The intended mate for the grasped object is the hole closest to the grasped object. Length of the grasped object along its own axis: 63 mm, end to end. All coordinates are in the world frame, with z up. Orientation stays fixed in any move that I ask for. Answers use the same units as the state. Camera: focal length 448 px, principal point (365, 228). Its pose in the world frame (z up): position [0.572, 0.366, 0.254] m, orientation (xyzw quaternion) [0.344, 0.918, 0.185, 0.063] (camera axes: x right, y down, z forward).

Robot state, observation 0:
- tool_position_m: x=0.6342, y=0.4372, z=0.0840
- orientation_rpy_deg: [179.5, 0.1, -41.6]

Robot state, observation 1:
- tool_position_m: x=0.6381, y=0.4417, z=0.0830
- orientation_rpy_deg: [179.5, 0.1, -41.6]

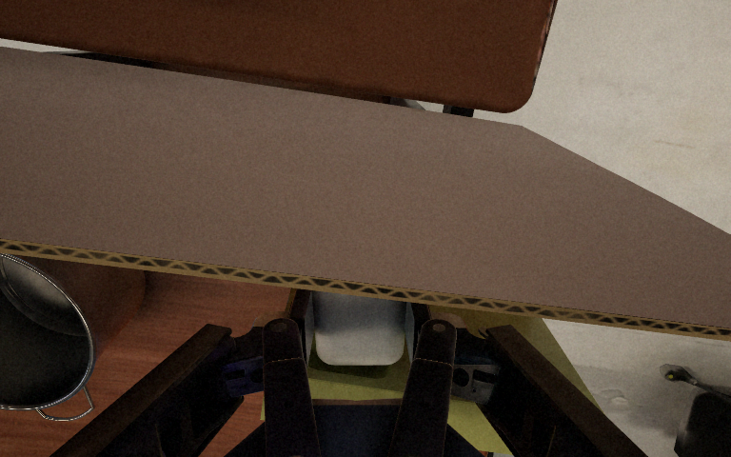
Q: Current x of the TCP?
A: 0.6381 m

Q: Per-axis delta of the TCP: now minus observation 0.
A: x=0.0039, y=0.0045, z=-0.0010

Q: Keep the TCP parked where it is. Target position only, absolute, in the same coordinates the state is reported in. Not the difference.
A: x=0.6381, y=0.4417, z=0.0830
